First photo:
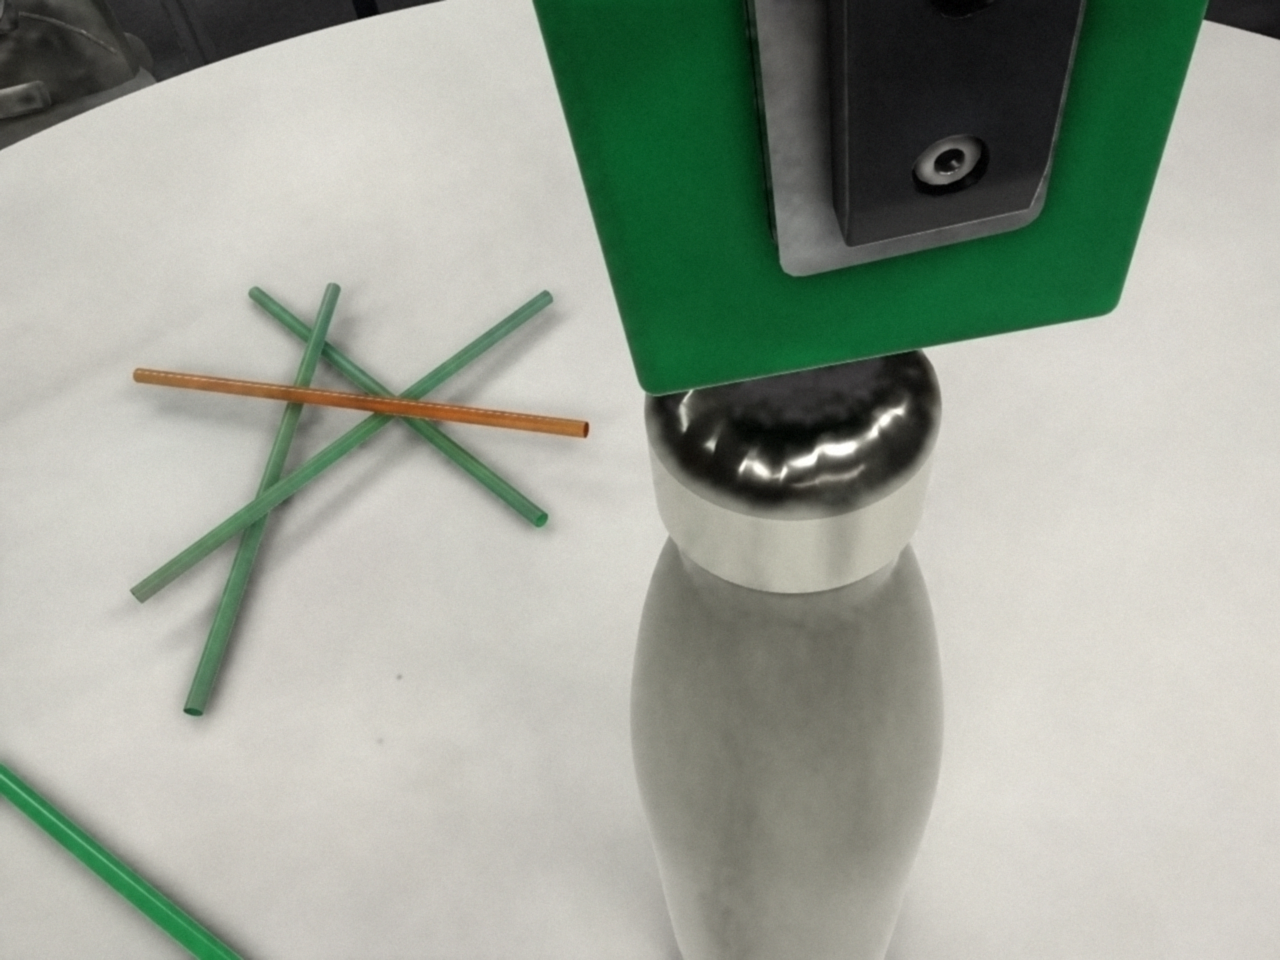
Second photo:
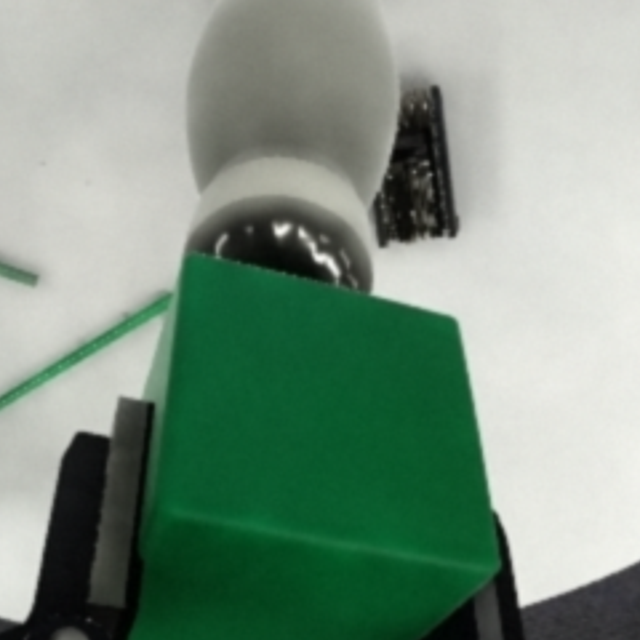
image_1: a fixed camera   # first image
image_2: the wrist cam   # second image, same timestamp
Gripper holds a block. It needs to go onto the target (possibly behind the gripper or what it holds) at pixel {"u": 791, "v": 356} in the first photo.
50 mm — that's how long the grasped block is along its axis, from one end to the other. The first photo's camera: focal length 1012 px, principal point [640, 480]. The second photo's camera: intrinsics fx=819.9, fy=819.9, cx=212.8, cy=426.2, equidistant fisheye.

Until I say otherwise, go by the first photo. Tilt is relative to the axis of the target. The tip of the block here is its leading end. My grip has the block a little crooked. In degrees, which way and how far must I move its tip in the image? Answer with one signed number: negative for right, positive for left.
4°
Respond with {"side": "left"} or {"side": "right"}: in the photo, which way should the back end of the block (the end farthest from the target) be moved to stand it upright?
{"side": "right"}
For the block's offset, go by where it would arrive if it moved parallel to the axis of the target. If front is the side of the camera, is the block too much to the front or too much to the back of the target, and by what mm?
Too much to the front, 1.4 mm.
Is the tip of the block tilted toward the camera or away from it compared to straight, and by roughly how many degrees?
Away from the camera, 6°
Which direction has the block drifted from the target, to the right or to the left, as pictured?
It has drifted to the right.
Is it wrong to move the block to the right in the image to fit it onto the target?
Yes
